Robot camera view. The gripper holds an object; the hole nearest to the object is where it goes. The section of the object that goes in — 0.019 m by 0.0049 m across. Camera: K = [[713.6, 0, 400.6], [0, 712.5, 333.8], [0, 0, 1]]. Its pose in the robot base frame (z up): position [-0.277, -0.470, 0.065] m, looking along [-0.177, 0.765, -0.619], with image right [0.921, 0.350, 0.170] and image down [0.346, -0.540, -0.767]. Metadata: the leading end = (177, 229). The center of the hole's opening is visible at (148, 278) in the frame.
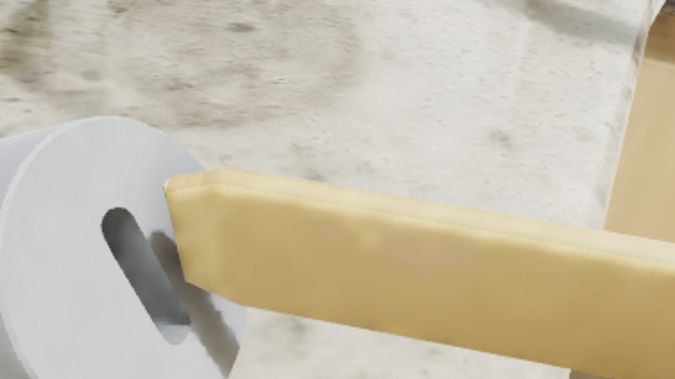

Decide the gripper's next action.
Tilt the object's tail end 16° up in the image and 8° toward the camera, pivoting on its leading end. Shift the object 5.7 mm down in the image and 1.5 mm toward the camera. Then slide it straight in.
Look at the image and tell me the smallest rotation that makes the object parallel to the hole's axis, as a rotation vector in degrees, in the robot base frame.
[1, -17, -1]
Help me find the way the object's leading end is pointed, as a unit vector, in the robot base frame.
[-0.99, -0.02, -0.17]
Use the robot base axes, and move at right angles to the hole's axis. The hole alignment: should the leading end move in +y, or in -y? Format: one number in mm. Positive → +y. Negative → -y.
-3.5
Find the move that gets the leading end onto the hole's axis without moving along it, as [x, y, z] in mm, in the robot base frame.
[2.2, -3.5, -4.2]
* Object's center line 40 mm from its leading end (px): (488, 287)
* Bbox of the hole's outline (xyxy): [101, 207, 190, 345]
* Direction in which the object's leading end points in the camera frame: [-0.94, -0.20, 0.26]
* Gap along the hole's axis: 4.7 mm
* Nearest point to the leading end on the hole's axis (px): (176, 276)
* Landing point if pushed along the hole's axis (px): (149, 233)
